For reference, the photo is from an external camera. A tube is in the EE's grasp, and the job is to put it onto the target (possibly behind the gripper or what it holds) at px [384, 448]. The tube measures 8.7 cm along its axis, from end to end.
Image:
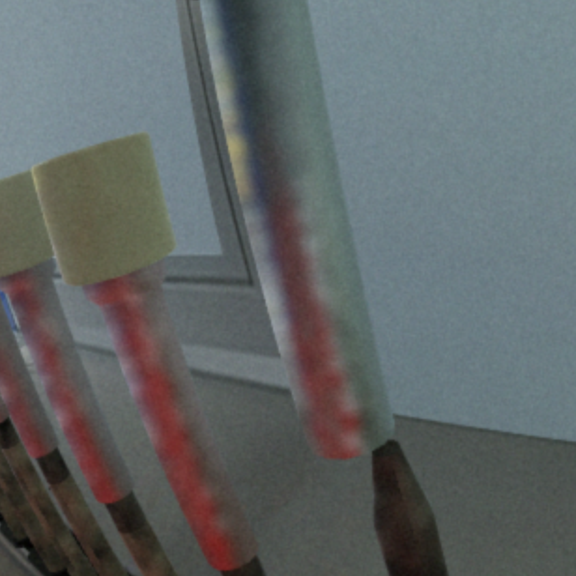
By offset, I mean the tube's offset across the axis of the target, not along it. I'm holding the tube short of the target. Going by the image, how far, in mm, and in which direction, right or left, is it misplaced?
4 mm, left

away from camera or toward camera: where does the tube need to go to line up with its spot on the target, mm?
toward camera, 3 mm

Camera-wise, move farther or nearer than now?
Nearer
